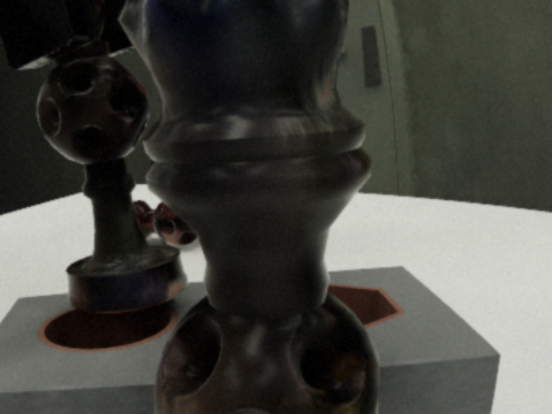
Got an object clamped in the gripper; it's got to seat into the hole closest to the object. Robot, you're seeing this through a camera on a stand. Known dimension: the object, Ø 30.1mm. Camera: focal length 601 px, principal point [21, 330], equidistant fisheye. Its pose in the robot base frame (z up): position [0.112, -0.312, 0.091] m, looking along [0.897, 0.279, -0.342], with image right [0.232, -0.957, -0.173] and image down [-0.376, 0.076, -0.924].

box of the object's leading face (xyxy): [69, 276, 188, 315]

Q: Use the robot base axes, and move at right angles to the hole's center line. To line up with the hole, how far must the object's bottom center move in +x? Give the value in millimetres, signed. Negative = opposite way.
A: -7.3
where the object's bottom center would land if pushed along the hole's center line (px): [130, 310]
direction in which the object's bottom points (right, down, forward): [0.21, 0.93, 0.30]

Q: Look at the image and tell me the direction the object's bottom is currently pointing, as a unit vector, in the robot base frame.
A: [-0.03, -0.04, -1.00]
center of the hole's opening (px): [107, 322]

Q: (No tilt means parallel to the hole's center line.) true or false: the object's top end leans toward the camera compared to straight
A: false
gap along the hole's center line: 4.4 mm
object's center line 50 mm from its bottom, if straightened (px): [99, 91]
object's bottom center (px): [128, 294]

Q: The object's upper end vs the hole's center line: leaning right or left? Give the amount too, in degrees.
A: left, 2.3 degrees

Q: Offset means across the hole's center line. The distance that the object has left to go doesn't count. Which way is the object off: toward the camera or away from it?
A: Away from the camera, 6.6 mm.

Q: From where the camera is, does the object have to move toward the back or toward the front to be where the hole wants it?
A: front

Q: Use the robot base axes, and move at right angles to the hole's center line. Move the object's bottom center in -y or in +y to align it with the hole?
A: +y

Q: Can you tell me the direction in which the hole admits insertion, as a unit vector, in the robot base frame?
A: [0.00, 0.00, -1.00]
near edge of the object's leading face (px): [132, 312]
